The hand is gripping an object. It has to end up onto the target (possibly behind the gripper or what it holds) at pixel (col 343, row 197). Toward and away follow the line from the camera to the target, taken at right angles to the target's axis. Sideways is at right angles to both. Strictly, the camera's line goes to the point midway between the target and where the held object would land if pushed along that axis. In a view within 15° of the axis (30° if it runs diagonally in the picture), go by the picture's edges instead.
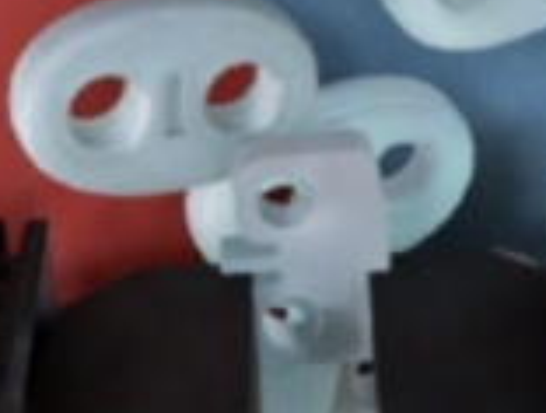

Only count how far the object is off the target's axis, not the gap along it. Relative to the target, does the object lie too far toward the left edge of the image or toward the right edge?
It lies too far toward the left edge.
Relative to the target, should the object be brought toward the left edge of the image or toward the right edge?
It should be brought toward the right edge.
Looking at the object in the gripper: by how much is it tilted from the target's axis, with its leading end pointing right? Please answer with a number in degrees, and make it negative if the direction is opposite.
16
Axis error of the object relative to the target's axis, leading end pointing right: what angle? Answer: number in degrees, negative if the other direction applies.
16
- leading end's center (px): [303, 238]
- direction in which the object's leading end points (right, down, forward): [-0.07, -0.42, 0.91]
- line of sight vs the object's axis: 32°
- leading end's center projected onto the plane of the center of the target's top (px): [283, 210]
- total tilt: 18°
